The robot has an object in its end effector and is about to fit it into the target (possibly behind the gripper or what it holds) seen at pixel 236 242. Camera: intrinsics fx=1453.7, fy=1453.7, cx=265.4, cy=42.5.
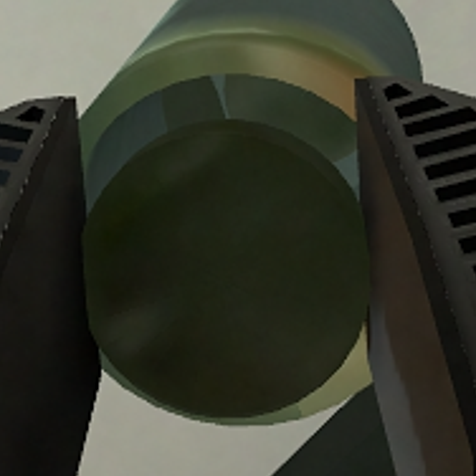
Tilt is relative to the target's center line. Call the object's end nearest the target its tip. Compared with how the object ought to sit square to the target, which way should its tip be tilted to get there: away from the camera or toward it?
Toward it
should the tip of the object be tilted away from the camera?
no
